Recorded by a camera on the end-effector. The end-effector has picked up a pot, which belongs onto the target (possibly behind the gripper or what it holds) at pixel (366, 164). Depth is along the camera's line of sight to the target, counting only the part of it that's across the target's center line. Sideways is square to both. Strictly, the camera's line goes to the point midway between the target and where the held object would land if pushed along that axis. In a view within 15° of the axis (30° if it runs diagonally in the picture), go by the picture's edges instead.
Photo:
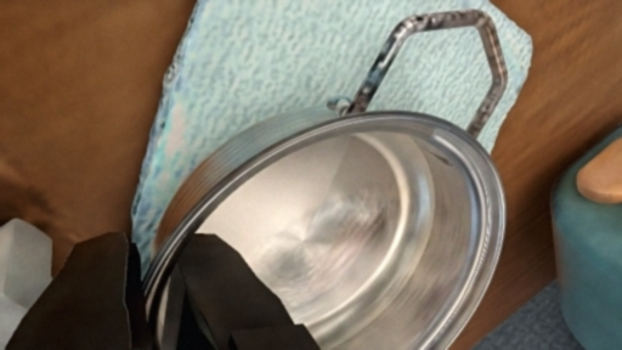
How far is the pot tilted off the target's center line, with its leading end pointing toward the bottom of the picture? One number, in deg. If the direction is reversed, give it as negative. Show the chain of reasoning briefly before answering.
Leading end at [301, 239]
30 mm back along its center line: [348, 305]
If it were straight, that would be at [348, 304]
The difference has a component of 0.6 px toward the bottom of the picture
At about 3.95 px/mm, that's 0.6 / 3.95 = 0.2 mm
Its back end leans asin(0.2 / 30) = 0° that way
Final answer: 0
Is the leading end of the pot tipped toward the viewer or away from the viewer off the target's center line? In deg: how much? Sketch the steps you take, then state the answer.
If it were straight, the pot would be seen about 42° from end-on
It's seen about 42° from end-on
Its back end leans 42 - 42 = 0°
Final answer: 0°
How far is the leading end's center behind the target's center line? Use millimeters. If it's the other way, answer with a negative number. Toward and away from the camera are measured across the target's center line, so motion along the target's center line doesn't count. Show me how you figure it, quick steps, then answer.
Leading end at [301, 239], target at [366, 164]
Gap along the axis ≈ 4.9 mm
Pushed straight on, it lands at [296, 231]
Its miss has a component of 2.6 px toward the viewer
Scale that way ≈ 2.34 px/mm
Offset = 2.6 / 2.34 = 1.1 mm
Final answer: -1.1
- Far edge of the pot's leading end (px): [365, 291]
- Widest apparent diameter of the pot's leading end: 269 px
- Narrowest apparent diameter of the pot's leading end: 201 px
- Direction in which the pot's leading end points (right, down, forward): [-0.41, -0.42, 0.81]
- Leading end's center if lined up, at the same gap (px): [374, 169]
